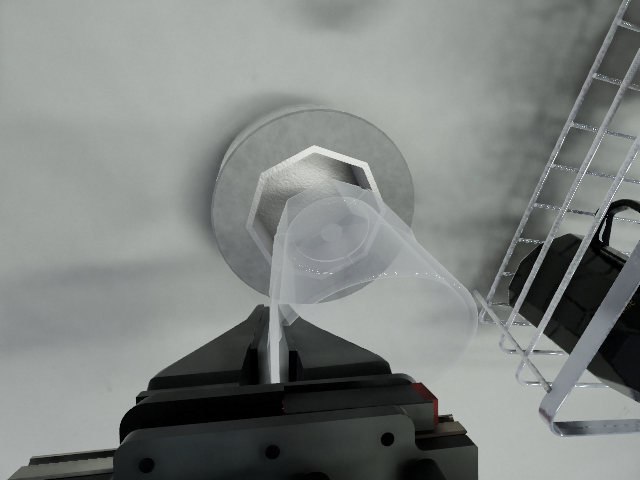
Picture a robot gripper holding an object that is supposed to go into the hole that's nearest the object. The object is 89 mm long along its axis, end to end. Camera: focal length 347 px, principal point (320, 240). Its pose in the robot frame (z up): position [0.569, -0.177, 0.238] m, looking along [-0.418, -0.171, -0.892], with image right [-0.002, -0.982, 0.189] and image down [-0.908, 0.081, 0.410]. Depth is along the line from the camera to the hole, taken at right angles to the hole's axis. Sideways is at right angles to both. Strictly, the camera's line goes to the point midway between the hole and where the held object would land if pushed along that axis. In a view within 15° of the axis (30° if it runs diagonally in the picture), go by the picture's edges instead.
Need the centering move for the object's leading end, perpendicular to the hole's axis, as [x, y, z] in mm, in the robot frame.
[4.8, 6.1, 0.0]
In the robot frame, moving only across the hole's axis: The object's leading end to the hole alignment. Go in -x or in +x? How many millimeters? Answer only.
+x, 4.8 mm
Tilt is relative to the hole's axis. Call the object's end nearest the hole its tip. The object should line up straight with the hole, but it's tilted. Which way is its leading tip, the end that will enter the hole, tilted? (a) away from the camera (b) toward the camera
b
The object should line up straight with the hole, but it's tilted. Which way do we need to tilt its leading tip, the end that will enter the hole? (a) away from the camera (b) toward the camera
a
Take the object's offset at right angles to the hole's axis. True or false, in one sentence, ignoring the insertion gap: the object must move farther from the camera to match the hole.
False, it must not move farther from the camera.
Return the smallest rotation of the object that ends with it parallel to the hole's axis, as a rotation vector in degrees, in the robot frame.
[1, 11, 0]
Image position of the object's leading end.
(330, 229)
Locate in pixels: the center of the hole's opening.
(318, 218)
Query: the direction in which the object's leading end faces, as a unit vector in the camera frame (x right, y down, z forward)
[-0.17, -0.58, 0.80]
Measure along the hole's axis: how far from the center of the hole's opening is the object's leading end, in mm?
6.5 mm
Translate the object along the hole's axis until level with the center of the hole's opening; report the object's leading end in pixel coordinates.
(328, 225)
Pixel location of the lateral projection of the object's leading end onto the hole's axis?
(320, 222)
